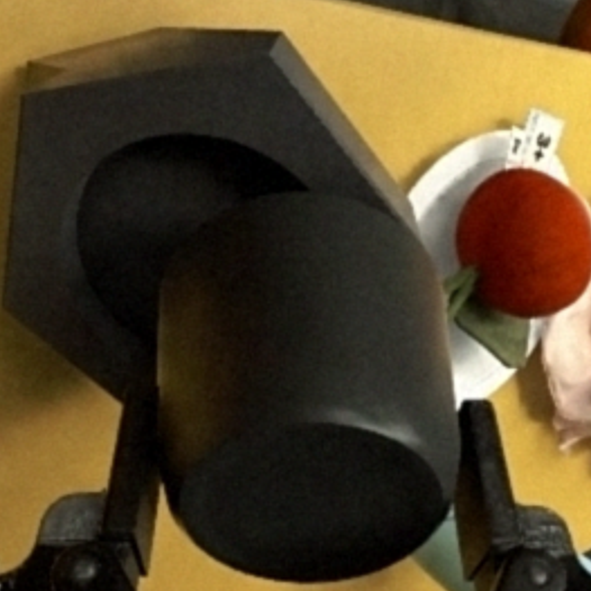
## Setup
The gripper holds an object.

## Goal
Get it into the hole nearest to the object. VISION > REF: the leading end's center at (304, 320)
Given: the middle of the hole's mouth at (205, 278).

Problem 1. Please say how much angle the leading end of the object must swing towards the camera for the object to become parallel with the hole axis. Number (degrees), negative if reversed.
-5.5
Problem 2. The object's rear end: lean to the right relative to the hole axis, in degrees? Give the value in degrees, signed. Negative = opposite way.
4.9
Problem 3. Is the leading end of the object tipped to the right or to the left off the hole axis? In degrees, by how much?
4.9° left
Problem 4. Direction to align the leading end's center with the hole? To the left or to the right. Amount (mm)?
30.4 mm left
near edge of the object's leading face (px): (344, 190)
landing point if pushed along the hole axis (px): (305, 307)
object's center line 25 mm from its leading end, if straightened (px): (299, 368)
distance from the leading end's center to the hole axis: 30.4 mm
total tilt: 7.4°
